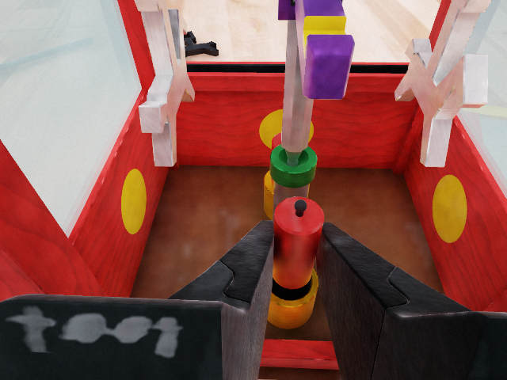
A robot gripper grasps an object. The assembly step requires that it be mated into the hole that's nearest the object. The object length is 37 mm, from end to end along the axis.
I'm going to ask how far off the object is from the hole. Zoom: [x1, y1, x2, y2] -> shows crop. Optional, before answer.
[190, 200, 370, 380]
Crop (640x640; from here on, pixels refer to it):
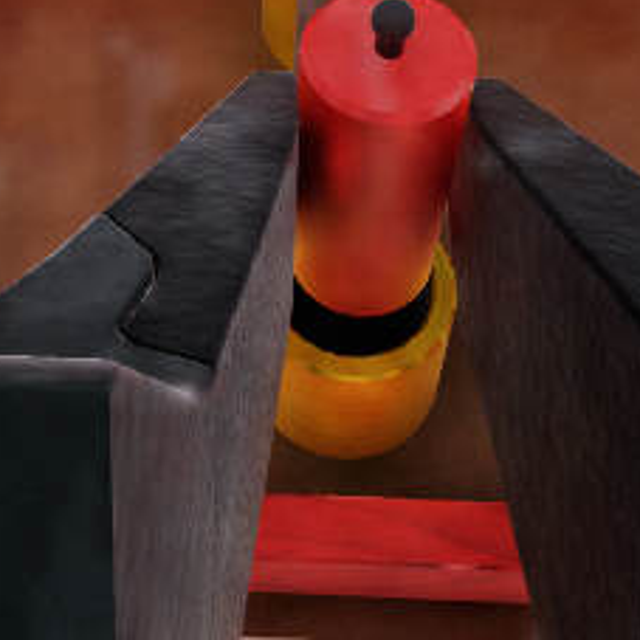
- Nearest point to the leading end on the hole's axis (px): [353, 276]
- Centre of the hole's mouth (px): [352, 281]
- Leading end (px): [359, 253]
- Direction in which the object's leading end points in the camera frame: [0.01, 0.68, 0.74]
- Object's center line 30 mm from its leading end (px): [386, 63]
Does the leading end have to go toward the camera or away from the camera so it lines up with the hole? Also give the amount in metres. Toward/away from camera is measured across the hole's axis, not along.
Toward, 0.0026 m
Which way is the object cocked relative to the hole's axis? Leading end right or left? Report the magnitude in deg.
Left, 1 degree
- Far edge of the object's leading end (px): [366, 192]
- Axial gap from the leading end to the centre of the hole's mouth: 0.0009 m
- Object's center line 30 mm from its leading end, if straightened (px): [381, 60]
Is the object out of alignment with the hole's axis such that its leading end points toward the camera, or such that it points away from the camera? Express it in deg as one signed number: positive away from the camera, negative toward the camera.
0
